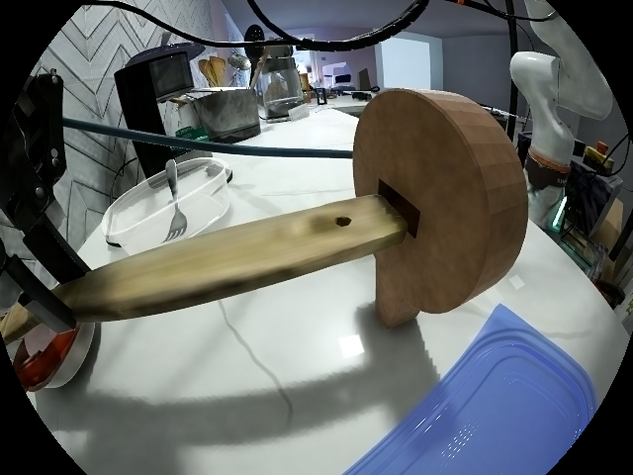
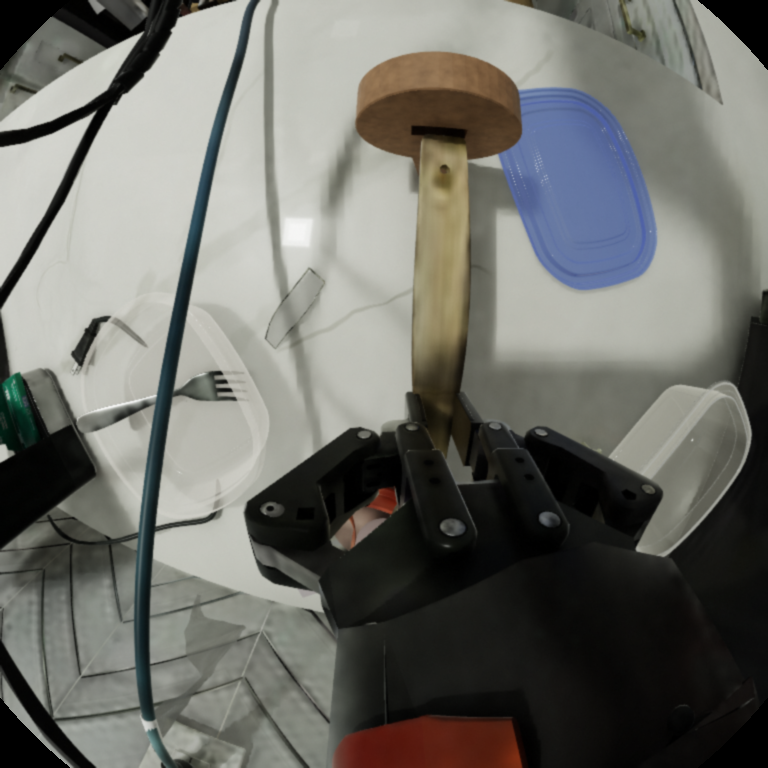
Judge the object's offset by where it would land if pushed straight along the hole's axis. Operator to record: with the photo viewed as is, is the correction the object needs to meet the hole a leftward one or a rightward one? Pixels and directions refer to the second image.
Leftward

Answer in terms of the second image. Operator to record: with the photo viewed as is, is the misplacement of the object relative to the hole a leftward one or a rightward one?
Rightward

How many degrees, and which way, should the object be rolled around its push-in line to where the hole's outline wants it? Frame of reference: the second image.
5° counterclockwise.

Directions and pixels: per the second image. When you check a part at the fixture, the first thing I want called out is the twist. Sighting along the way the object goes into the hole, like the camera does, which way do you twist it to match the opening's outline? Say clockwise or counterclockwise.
counterclockwise

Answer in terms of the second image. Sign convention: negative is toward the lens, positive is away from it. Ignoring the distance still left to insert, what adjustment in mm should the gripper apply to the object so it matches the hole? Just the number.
-2.1

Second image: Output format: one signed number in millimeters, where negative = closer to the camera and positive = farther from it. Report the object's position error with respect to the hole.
2.1

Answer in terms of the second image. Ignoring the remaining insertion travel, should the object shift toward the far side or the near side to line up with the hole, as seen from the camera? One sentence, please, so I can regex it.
It should shift toward the near side.
